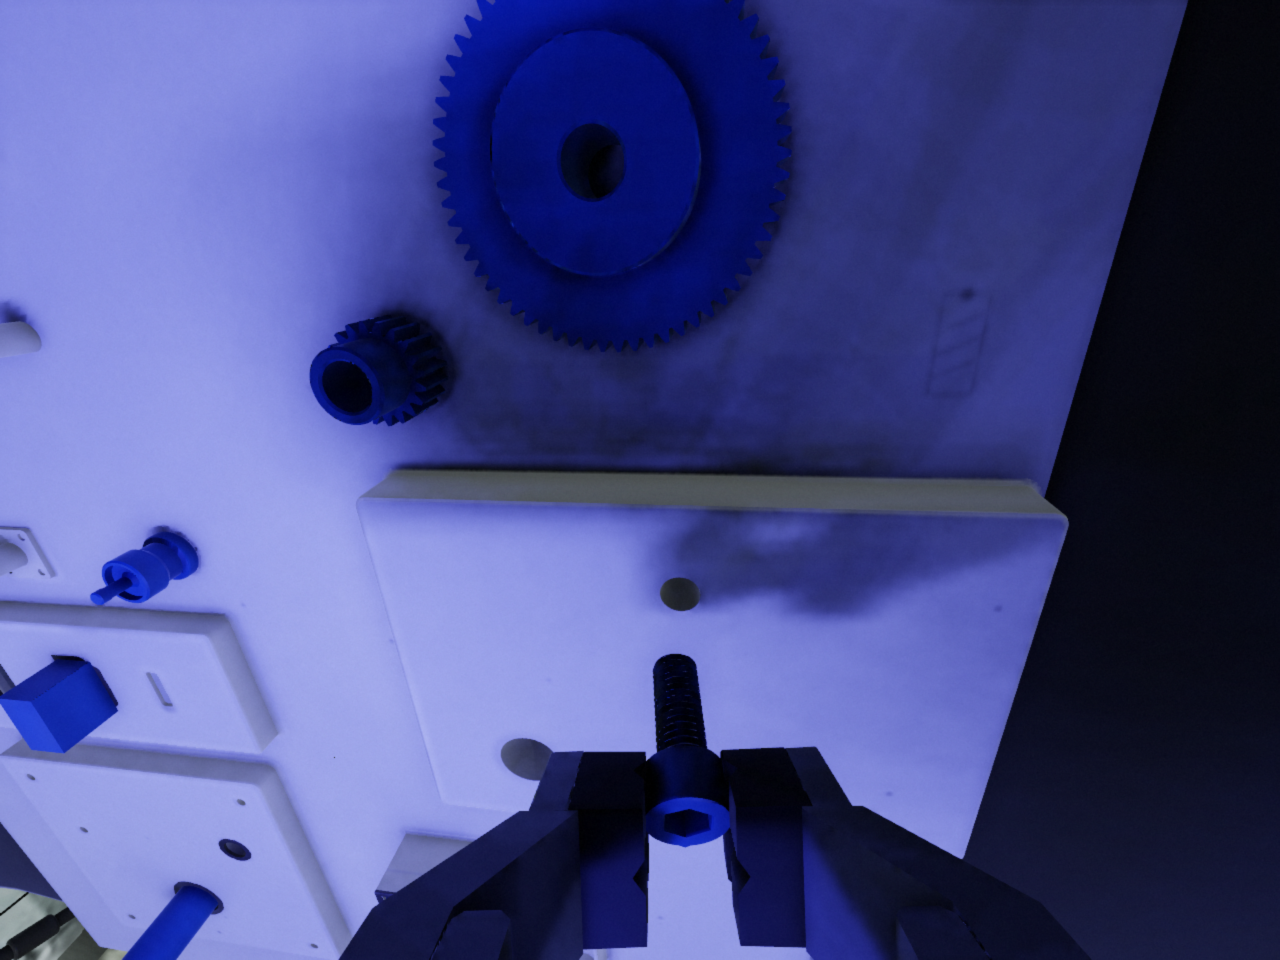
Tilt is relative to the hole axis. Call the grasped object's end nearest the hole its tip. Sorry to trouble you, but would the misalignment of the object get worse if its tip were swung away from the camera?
No
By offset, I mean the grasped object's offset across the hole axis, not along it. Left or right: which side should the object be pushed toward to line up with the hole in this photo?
left
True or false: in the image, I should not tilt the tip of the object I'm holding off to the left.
True
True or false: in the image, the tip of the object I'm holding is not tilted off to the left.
False
